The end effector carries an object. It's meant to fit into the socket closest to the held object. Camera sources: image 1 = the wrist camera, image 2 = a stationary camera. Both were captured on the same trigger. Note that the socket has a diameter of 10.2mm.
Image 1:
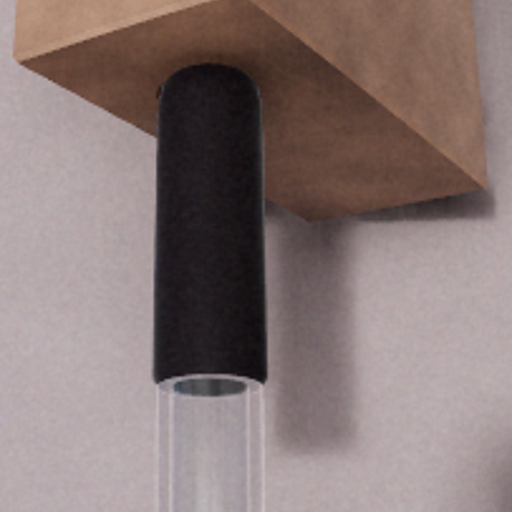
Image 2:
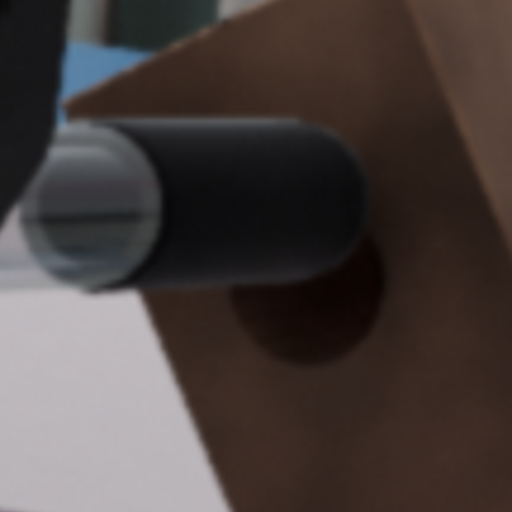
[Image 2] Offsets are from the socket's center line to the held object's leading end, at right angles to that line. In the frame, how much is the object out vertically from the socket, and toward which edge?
4.7 mm, toward the top edge
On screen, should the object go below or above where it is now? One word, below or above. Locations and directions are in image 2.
below
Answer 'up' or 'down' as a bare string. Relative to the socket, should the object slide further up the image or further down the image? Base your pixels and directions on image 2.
down
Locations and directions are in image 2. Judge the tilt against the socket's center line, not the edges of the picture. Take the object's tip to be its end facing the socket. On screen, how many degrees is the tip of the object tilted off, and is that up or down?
3°, down
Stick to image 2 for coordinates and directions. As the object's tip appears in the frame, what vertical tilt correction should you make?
Tip tilted up
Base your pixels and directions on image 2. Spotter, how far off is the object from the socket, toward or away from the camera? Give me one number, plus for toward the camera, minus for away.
+1.5 mm
